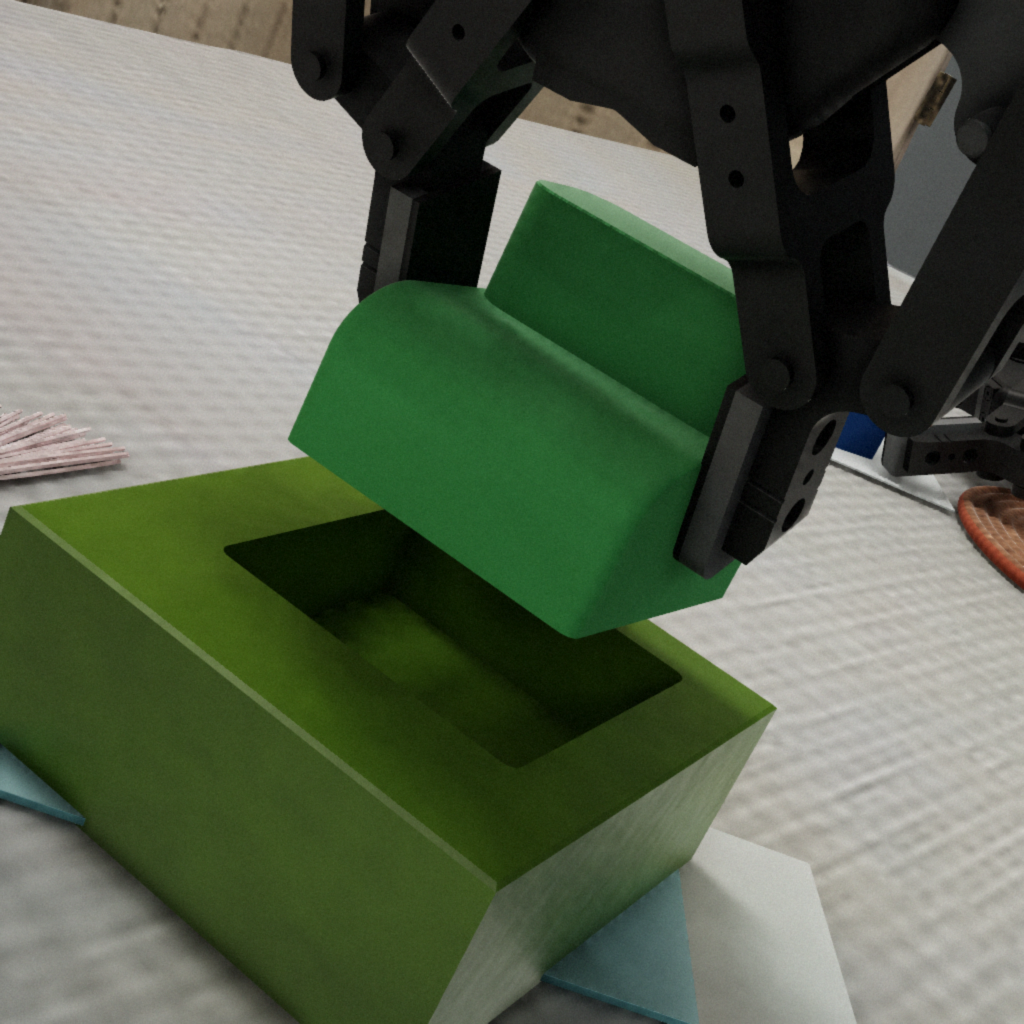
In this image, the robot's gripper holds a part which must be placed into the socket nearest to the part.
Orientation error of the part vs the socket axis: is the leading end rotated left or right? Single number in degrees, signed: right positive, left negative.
-1
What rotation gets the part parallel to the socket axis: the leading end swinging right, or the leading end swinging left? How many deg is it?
right, 1 degree
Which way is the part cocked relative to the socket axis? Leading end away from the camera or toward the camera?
toward
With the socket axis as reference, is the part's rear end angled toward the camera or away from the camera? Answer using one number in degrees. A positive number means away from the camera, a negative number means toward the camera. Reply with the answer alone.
4
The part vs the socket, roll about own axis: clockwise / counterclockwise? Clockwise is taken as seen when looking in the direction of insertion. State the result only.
clockwise
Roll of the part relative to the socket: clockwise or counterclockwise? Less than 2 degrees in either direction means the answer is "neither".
neither
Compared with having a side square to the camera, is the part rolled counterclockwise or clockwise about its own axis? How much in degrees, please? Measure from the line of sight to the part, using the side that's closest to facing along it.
clockwise, 24 degrees
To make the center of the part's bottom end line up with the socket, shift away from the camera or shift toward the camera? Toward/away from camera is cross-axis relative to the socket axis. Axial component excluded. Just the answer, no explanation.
toward
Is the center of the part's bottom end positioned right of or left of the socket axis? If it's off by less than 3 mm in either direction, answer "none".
none
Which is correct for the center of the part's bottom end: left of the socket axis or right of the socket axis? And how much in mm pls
right, 1 mm
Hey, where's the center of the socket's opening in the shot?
(464, 616)
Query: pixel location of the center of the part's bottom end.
(515, 520)
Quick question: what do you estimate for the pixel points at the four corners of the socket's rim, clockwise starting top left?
(217, 547), (427, 499), (686, 678), (513, 771)
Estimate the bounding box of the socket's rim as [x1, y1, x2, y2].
[217, 499, 686, 771]
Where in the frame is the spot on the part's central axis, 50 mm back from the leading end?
(639, 271)
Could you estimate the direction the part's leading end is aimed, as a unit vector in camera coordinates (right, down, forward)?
[-0.42, 0.86, 0.30]
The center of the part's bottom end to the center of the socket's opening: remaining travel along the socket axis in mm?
19 mm
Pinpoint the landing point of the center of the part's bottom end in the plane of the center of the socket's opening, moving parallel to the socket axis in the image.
(475, 607)
